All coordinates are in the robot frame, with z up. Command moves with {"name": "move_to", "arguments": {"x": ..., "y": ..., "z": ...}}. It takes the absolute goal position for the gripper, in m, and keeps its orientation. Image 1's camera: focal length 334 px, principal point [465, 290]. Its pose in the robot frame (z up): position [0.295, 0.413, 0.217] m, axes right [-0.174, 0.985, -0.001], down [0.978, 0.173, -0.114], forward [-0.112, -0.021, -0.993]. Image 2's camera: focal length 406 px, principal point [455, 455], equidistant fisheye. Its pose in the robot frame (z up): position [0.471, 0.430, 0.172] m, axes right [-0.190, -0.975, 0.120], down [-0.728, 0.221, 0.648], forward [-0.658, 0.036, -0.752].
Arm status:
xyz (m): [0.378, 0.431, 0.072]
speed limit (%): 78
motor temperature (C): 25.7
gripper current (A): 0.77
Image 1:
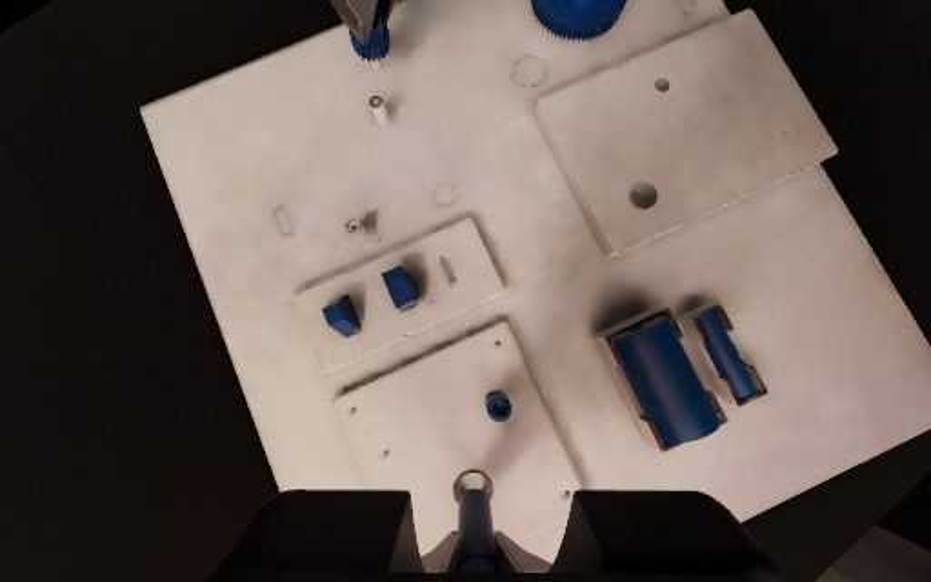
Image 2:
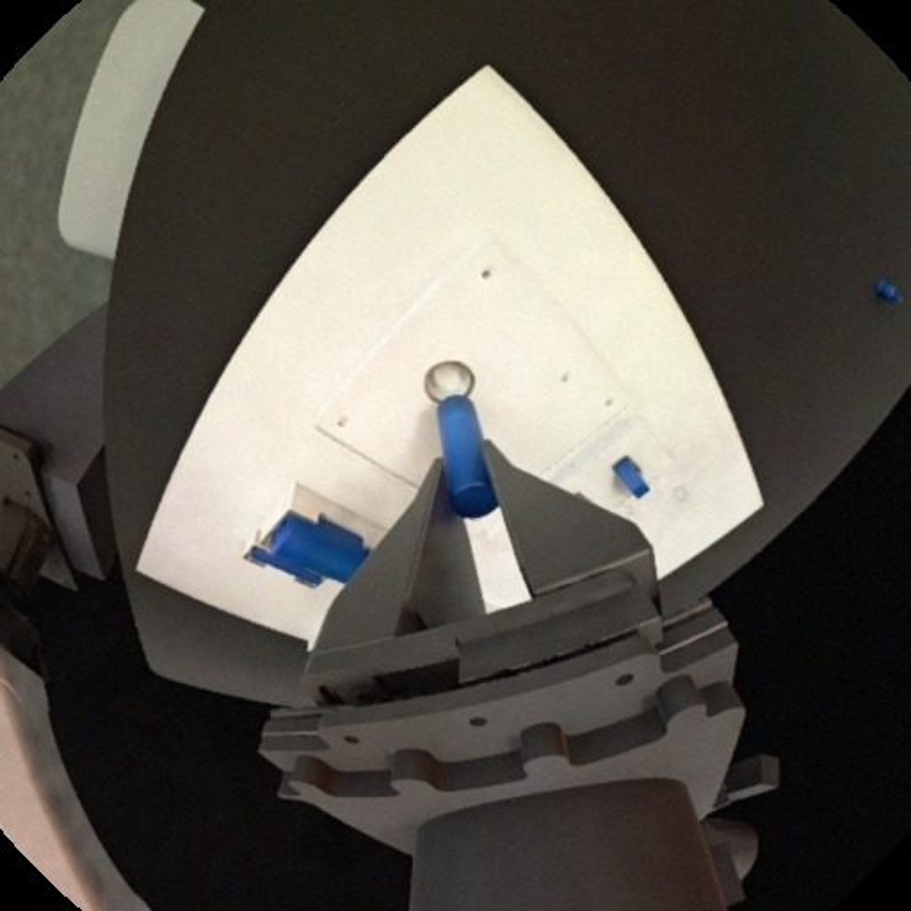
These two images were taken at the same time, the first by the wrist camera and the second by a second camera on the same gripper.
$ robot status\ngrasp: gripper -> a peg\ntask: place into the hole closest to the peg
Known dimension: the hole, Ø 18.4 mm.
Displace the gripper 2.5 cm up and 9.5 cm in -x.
{"name": "move_to", "arguments": {"x": 0.283, "y": 0.431, "z": 0.097}}
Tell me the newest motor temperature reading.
25.7 C
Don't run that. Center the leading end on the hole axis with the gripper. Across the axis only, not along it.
{"name": "move_to", "arguments": {"x": 0.380, "y": 0.431, "z": 0.072}}
